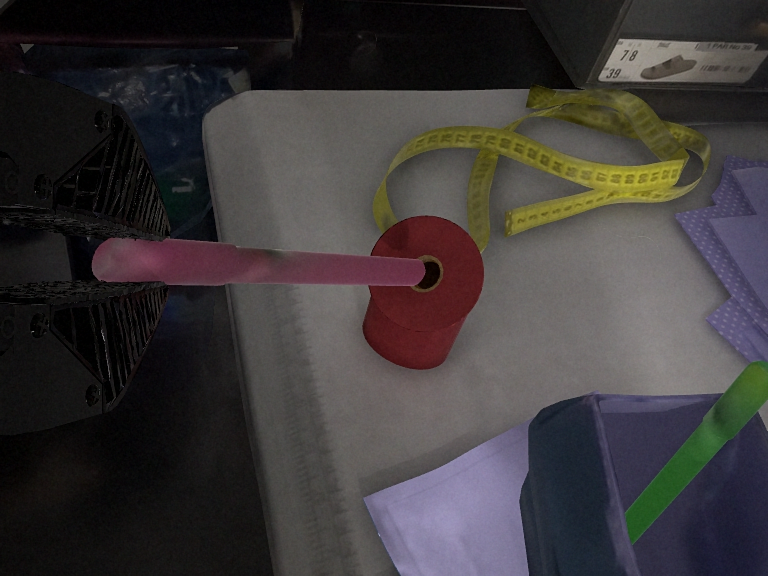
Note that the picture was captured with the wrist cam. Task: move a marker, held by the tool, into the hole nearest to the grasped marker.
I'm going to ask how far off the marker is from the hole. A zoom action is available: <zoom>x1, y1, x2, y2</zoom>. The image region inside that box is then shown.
<zoom>350, 200, 490, 340</zoom>
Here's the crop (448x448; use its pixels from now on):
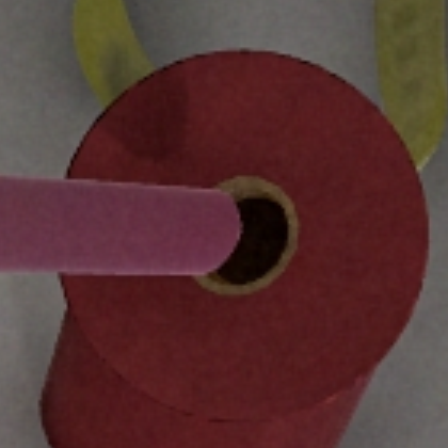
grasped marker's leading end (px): x=220, y=231
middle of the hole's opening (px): x=240, y=236
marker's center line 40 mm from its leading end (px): x=23, y=220
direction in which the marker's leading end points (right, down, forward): [0.60, 0.01, 0.80]
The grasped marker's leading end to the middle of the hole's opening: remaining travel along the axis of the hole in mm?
Unclear when looking along the axis: probably 7 to 39 mm. A look from the side would help.
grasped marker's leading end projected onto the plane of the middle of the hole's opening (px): x=226, y=234
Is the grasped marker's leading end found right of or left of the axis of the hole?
left
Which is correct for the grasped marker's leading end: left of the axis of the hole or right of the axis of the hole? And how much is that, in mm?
left, 2 mm
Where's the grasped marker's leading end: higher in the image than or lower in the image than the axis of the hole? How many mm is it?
0 mm
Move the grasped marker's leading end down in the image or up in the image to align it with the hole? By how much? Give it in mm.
0 mm
